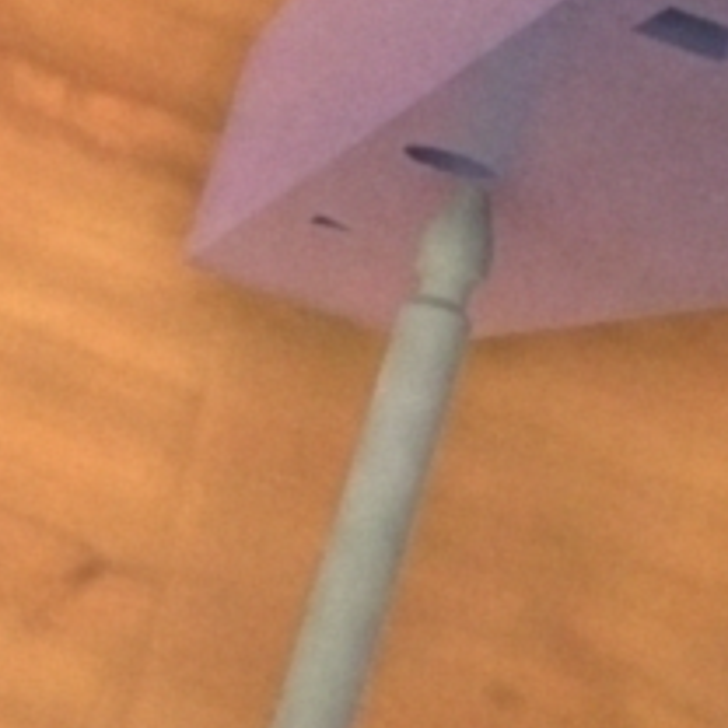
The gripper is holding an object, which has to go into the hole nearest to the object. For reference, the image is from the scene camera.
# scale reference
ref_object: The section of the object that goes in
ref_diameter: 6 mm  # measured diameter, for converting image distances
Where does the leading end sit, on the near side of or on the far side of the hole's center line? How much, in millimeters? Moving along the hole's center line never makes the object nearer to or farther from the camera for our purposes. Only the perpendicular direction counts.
far side, 5.9 mm
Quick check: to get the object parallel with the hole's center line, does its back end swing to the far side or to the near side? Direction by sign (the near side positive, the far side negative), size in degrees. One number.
-8
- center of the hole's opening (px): (449, 162)
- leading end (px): (475, 188)
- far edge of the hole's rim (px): (446, 172)
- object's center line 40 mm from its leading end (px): (334, 656)
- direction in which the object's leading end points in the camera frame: [0.31, -0.92, 0.22]
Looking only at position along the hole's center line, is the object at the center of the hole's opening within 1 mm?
yes
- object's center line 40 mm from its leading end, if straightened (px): (331, 654)
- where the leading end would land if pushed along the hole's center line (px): (476, 186)
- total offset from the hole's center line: 6.4 mm
